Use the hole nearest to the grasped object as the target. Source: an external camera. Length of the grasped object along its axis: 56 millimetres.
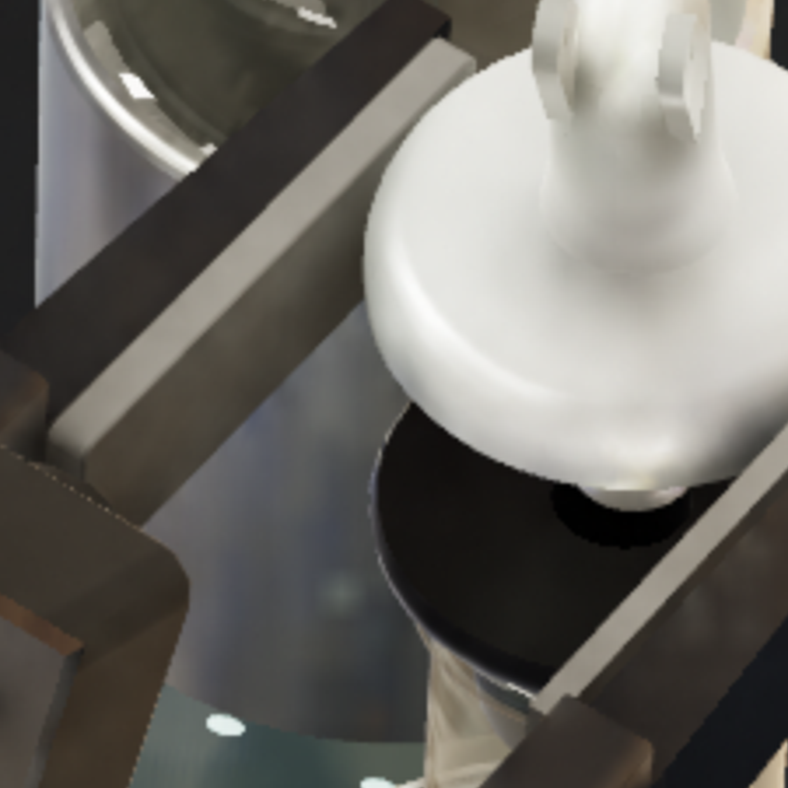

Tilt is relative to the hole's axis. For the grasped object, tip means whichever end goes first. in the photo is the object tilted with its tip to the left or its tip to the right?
right

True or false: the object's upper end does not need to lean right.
false

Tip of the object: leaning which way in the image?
Right

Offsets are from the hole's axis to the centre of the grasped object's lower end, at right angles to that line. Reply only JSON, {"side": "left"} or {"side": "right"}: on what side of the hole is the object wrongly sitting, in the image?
{"side": "right"}

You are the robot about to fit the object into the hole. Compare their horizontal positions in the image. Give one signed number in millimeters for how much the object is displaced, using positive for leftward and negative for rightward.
-0.6 mm

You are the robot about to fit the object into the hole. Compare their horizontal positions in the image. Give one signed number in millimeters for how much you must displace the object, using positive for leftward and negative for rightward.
+0.6 mm

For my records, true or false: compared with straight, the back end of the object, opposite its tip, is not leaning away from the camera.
True

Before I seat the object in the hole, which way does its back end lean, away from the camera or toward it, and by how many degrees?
Toward the camera, by 5 degrees.
